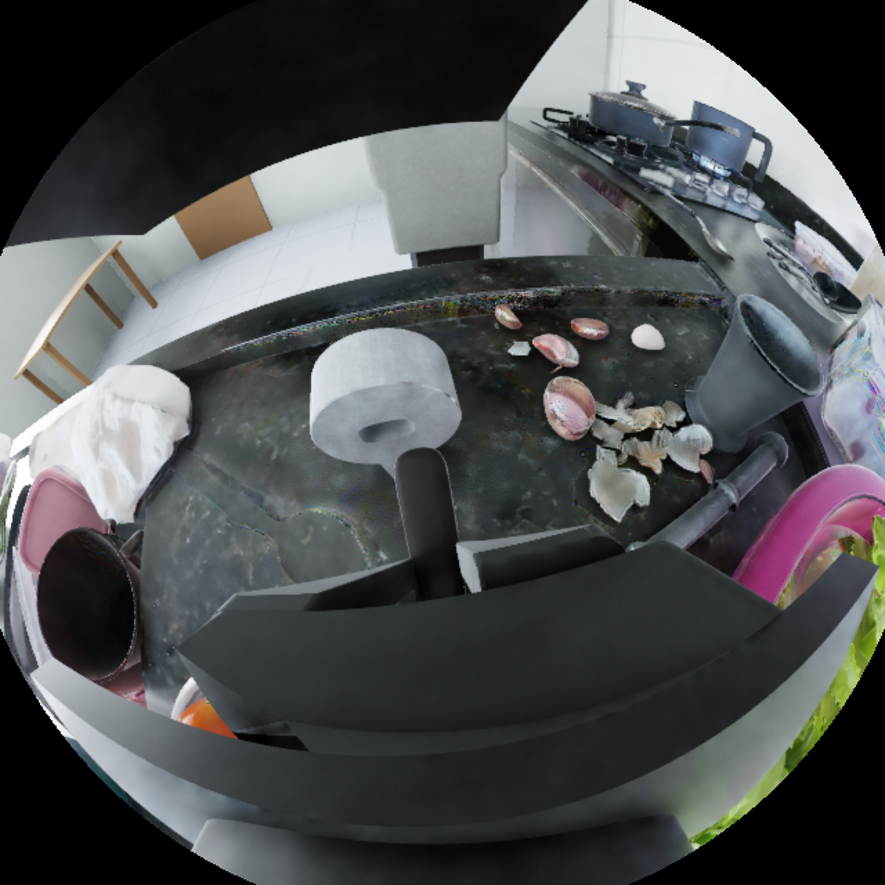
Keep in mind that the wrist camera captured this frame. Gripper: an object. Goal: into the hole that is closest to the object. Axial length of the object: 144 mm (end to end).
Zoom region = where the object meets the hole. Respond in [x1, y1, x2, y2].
[290, 340, 540, 590]
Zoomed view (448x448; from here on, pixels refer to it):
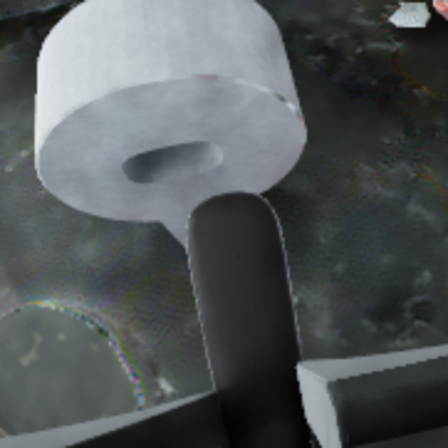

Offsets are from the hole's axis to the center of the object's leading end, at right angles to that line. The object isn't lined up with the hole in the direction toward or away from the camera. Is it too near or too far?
Too near

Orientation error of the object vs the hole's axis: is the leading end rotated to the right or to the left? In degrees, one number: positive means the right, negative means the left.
0

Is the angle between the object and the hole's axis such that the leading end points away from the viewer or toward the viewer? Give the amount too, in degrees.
toward, 13°

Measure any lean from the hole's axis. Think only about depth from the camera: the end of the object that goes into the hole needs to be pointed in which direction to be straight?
Away from the camera
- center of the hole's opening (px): (172, 163)
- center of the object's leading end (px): (226, 194)
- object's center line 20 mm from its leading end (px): (243, 292)
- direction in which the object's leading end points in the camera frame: [-0.18, -0.95, 0.24]
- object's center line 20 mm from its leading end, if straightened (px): (243, 288)
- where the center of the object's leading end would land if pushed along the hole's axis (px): (218, 149)
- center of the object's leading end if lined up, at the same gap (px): (178, 208)
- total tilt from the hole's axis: 13°
